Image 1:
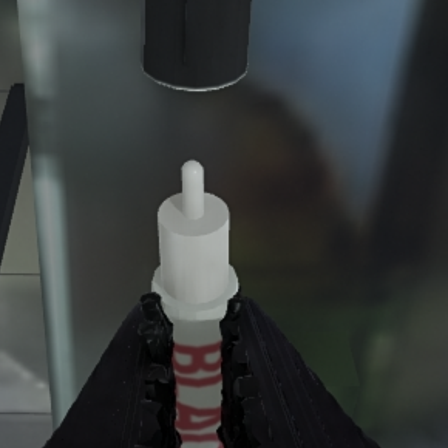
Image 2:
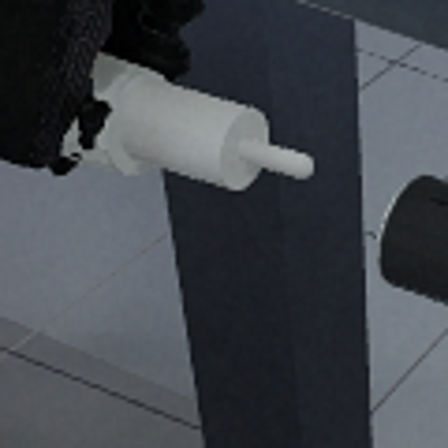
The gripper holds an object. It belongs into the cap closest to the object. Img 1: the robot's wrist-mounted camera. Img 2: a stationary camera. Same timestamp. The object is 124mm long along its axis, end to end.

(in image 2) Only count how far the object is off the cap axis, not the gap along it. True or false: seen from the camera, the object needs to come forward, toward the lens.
False

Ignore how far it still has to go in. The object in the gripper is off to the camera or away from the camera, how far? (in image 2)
To the camera, 1.8 mm.

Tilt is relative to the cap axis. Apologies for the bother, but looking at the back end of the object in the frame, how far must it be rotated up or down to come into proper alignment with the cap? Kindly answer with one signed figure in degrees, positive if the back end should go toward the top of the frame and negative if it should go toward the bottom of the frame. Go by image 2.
+3°

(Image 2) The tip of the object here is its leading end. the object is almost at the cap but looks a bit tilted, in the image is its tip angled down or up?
its tip is angled up.

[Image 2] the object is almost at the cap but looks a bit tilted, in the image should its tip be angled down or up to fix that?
its tip should be angled down.

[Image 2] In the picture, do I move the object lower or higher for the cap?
Move it lower in the picture.

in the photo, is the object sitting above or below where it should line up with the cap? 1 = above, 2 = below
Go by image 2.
1

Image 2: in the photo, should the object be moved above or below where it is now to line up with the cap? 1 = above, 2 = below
2

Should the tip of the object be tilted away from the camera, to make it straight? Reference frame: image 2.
No
